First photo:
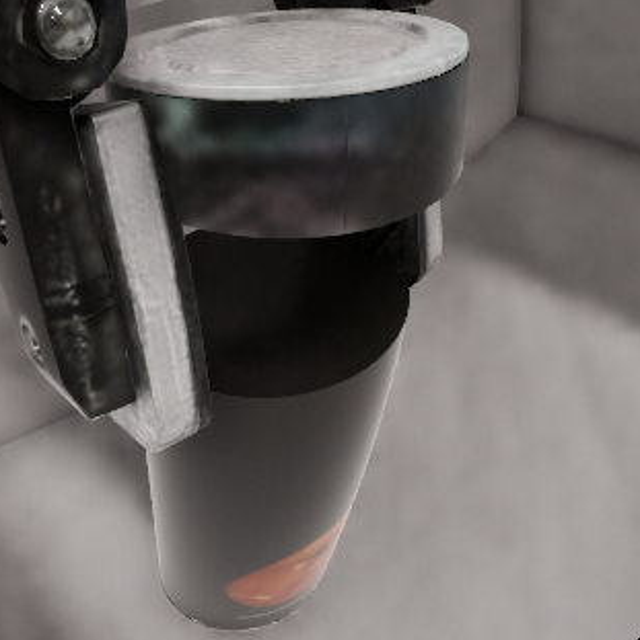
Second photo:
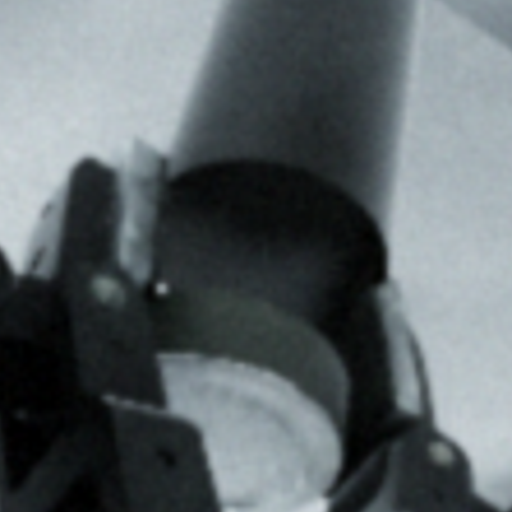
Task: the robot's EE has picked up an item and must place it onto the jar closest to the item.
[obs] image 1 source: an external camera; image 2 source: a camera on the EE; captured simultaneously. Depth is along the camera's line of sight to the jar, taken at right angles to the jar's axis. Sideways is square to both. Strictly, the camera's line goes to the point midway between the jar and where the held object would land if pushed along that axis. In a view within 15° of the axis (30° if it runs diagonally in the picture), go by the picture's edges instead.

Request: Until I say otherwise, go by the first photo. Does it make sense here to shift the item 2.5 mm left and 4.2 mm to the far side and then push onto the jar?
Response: No. Swing the item's rear end 3.7 degrees to the near side, pivoting on its leading end. Then make that move, and push it straight on.
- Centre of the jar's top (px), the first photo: (268, 288)
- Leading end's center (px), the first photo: (288, 148)
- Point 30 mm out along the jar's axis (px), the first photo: (262, 82)
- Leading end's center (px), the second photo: (212, 379)
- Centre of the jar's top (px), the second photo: (263, 254)
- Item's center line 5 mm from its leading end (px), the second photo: (207, 406)
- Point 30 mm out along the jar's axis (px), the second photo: (227, 404)
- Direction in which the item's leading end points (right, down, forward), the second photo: [0.12, -0.58, 0.80]
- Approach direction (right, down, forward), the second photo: [0.18, -0.57, 0.80]
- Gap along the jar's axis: 23.4 mm
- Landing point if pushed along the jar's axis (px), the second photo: (241, 266)
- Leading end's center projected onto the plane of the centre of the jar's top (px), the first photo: (286, 307)
